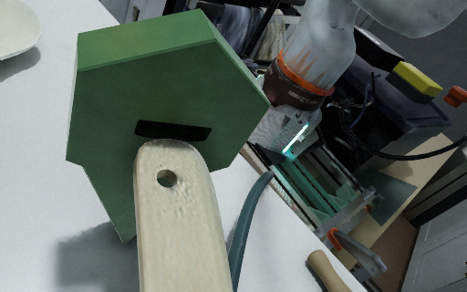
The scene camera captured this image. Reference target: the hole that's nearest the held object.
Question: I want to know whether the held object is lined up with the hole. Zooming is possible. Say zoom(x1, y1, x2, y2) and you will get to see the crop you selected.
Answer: zoom(90, 22, 360, 292)
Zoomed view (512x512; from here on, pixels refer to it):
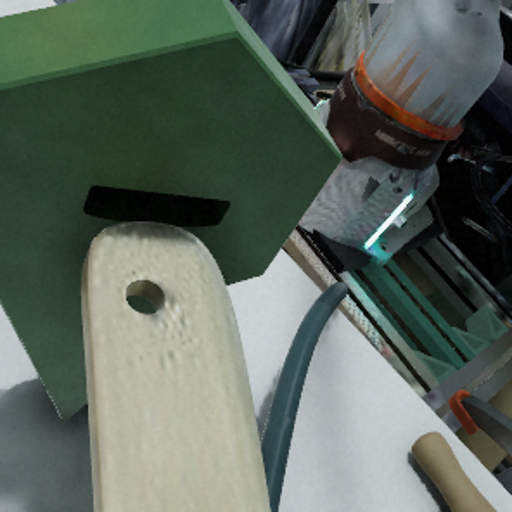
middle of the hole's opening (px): (159, 209)
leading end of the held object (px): (148, 228)
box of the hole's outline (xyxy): [83, 186, 230, 226]
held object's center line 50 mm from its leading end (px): (183, 485)
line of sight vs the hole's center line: 47°
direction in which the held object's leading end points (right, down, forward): [-0.23, -0.81, 0.55]
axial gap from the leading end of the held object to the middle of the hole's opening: 2.0 mm
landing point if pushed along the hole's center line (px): (146, 221)
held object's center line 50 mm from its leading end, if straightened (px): (206, 472)
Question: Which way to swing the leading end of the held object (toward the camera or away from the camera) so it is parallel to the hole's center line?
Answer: away
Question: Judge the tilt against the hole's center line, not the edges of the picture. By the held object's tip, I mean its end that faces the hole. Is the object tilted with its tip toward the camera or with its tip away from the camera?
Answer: It's tilted 4° with its tip toward the camera.
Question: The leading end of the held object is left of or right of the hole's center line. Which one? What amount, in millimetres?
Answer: left, 3.1 mm
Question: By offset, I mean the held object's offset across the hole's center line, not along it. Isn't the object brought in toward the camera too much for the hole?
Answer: No
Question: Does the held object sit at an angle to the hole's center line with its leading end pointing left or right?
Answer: right
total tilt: 6°
